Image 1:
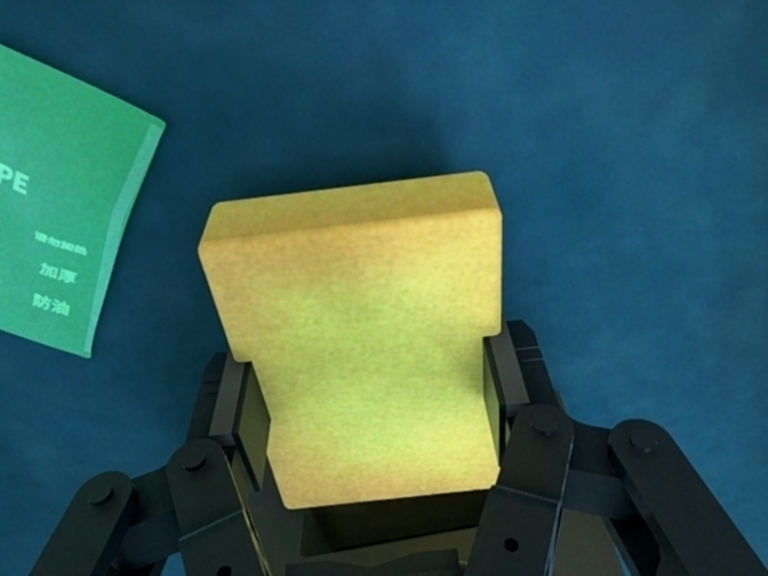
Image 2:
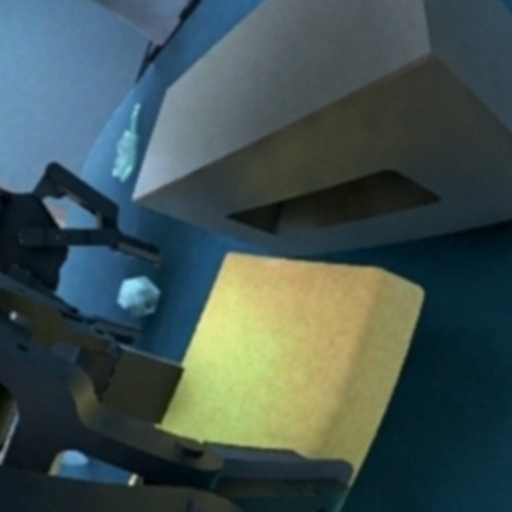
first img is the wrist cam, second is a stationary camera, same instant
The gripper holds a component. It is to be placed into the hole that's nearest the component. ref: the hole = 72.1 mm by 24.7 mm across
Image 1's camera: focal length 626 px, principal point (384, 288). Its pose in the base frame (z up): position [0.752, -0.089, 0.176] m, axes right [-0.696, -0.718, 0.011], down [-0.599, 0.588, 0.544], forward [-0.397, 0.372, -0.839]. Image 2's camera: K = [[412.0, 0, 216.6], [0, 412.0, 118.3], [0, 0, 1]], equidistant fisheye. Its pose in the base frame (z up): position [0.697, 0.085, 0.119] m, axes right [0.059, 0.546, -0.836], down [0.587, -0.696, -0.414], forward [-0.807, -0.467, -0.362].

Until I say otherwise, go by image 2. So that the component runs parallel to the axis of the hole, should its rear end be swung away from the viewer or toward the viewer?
Toward
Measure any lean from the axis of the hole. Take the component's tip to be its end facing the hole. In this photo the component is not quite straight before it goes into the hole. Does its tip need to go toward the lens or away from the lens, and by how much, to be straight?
Away from the lens, 3°
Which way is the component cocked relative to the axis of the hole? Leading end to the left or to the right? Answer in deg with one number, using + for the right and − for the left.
9
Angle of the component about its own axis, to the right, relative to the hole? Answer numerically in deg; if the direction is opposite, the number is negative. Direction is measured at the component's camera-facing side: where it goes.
0
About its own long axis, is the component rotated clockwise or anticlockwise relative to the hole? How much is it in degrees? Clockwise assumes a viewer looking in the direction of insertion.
0 deg
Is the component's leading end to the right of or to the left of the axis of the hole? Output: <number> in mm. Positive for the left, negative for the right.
0
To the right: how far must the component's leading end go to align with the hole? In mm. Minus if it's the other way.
0
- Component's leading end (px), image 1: (390, 473)
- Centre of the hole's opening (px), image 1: (404, 507)
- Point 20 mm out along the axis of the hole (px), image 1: (389, 468)
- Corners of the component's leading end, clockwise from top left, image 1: (290, 458), (489, 437), (500, 489), (285, 512)
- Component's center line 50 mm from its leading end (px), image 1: (369, 363)
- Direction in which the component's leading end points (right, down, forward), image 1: [0.12, 0.78, 0.61]
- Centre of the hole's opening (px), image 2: (318, 211)
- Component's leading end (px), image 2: (311, 268)
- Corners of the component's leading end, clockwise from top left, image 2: (226, 249), (380, 265), (428, 287), (271, 269)
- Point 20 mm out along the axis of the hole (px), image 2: (309, 277)
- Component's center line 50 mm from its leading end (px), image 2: (250, 430)
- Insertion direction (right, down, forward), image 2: [0.21, -0.85, 0.48]
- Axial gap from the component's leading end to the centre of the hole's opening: 17 mm
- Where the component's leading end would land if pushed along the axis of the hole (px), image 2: (319, 211)
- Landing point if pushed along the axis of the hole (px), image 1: (403, 507)
